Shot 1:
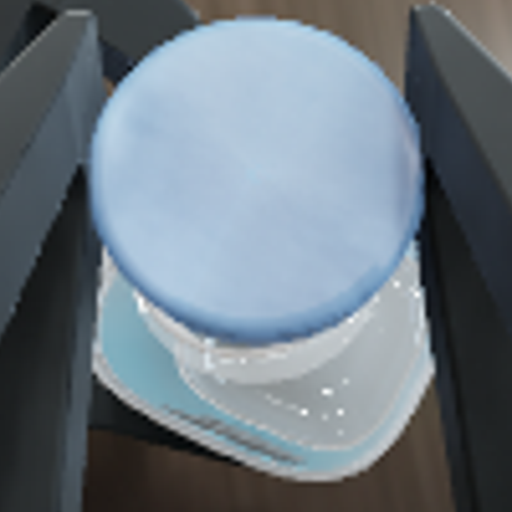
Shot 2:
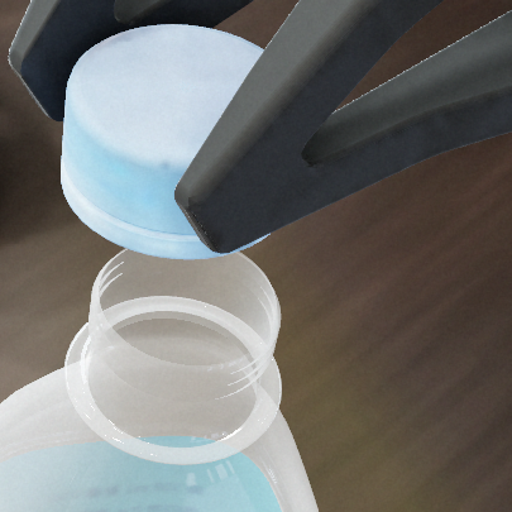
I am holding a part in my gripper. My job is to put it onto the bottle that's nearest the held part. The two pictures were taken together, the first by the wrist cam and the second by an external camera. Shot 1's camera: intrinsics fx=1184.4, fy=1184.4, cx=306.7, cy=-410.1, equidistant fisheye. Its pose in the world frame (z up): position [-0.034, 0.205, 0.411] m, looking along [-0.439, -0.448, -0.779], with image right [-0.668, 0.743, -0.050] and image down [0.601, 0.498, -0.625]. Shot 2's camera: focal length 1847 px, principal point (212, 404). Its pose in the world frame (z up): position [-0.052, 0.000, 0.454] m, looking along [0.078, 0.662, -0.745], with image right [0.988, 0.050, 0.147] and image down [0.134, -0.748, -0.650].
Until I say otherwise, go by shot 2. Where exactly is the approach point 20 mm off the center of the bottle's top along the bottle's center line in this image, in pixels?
(209, 196)
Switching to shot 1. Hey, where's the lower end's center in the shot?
(259, 199)
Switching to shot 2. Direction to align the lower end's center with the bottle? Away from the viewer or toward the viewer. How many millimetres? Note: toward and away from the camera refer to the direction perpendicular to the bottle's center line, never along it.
Toward, 0.8 mm
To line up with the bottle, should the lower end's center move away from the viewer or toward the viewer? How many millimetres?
Toward, 0.8 mm
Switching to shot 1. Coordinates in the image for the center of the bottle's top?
(241, 247)
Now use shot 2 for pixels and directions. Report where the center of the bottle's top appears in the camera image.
(188, 300)
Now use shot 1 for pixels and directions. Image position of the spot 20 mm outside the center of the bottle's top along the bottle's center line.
(220, 224)
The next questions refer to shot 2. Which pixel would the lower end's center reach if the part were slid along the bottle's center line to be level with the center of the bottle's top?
(157, 290)
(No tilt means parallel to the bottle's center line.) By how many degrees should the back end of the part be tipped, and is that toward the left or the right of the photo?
3°, toward the right.
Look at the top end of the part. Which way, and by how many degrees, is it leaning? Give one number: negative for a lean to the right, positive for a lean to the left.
+3°
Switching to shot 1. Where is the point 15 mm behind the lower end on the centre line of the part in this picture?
(256, 172)
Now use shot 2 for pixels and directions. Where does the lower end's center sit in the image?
(176, 184)
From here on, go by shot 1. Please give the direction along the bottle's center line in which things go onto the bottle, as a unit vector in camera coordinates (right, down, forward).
[0.05, 0.63, 0.78]
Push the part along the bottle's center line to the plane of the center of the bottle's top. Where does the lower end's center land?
(274, 226)
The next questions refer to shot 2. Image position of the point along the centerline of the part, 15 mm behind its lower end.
(186, 93)
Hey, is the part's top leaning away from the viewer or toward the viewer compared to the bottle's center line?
Away
